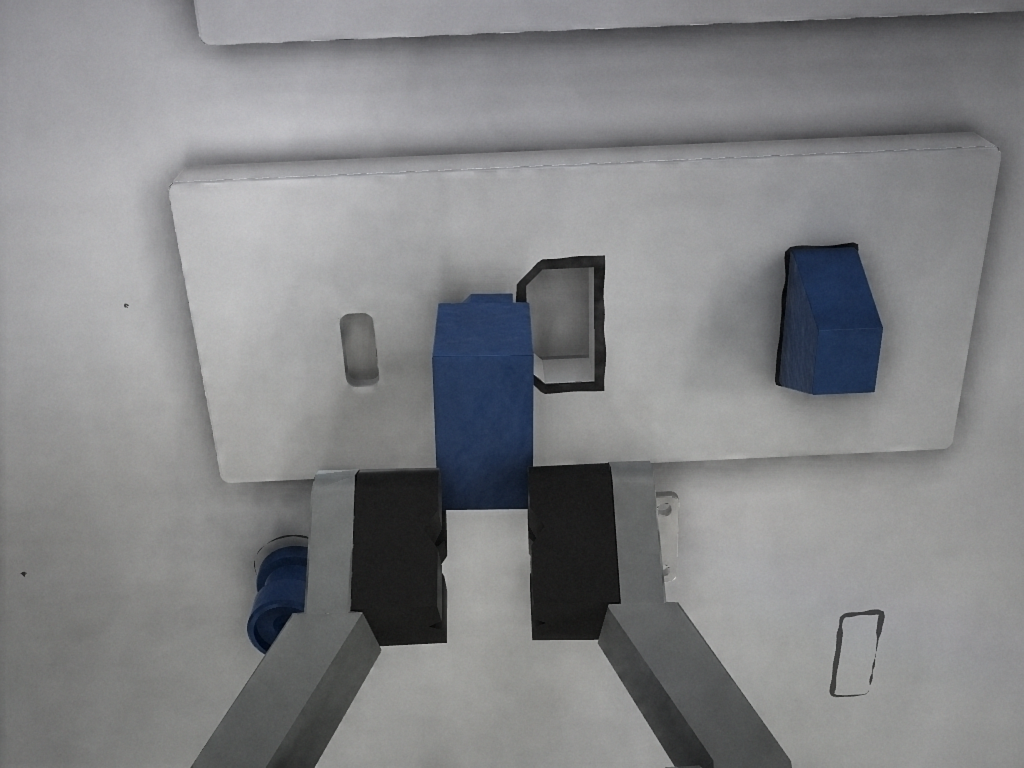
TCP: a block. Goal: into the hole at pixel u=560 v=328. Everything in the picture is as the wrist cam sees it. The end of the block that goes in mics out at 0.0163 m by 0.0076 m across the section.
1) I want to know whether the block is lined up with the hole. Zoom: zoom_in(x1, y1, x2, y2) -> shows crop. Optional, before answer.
zoom_in(300, 160, 640, 500)
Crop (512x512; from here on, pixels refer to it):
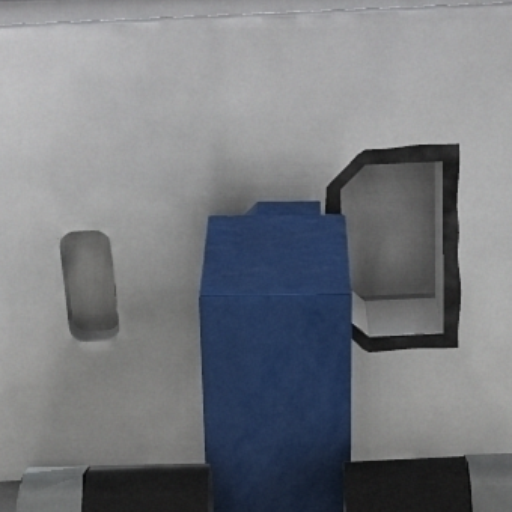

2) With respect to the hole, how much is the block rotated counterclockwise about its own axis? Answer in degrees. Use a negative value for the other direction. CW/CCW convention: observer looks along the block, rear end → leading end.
-2

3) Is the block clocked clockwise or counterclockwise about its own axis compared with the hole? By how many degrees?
clockwise, 2°

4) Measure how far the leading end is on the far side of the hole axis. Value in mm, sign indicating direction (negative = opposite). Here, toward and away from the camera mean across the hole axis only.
-1.5

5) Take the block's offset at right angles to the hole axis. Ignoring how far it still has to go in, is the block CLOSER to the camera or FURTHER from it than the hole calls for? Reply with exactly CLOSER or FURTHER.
CLOSER

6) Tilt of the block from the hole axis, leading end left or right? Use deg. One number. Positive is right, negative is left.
+1

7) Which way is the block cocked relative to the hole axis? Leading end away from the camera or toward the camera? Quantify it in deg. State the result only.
away, 1°
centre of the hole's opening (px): [392, 253]
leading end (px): [279, 284]
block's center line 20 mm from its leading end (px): [277, 386]
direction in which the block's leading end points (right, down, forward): [-0.02, -0.44, 0.90]
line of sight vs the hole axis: 25°
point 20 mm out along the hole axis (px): [409, 349]
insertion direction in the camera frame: [-0.03, -0.46, 0.89]
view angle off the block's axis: 24°
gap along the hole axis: 7.5 mm
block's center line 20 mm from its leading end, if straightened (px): [282, 390]
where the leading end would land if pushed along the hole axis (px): [278, 250]
